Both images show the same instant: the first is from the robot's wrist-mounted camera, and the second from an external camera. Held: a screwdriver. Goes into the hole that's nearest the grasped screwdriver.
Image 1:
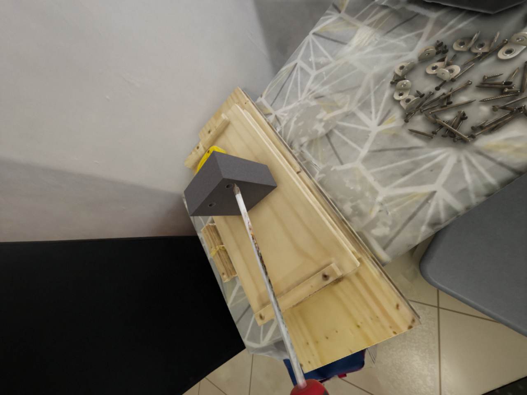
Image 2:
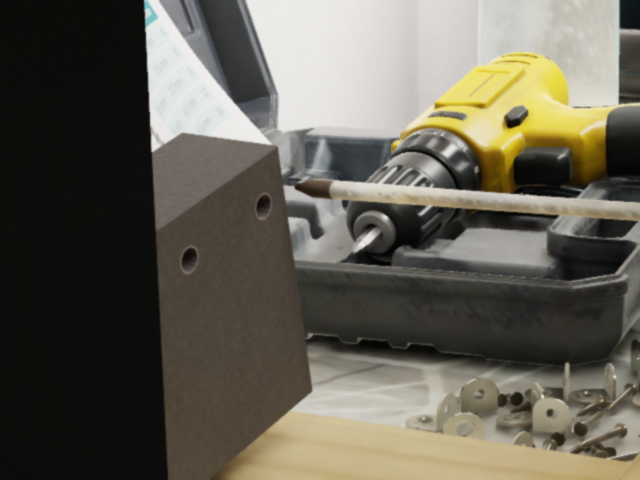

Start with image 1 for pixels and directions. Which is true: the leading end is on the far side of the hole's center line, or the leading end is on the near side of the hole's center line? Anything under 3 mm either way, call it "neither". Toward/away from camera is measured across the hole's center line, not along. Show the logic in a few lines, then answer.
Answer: Image 1: leading end at (234, 183), hole at (229, 186)
Image 2: leading end at (295, 186), hole at (263, 206)
Let g be the gap along the axis, d the offset away from image 1's camera, and s the offset to the right in image 1
s ≈ 5.1 mm
In image 1 it looks -0.3 mm out along the axis: 0.86 g + 0.51 d - 0.01 s = -0.3
In image 2 it looks -6.6 mm across the axis (down is positive): 0.96 d + 0.28 s = -6.6
Solving: g = 4.7 mm, d = -8.4 mm
So: near side
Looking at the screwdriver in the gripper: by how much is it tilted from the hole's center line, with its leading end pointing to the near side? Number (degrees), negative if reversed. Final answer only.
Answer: -4
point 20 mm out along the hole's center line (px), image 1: (235, 203)
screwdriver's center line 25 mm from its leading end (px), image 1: (242, 206)
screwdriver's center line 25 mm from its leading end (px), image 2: (373, 191)
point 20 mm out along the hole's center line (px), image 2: (324, 215)
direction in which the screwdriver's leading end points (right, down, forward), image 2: [-0.85, -0.06, 0.53]
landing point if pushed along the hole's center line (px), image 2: (281, 184)
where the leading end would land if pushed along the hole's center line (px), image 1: (232, 179)
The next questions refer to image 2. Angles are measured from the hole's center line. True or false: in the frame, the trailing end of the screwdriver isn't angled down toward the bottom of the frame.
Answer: True
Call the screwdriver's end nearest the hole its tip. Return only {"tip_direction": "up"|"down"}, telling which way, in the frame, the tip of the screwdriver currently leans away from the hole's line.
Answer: {"tip_direction": "down"}
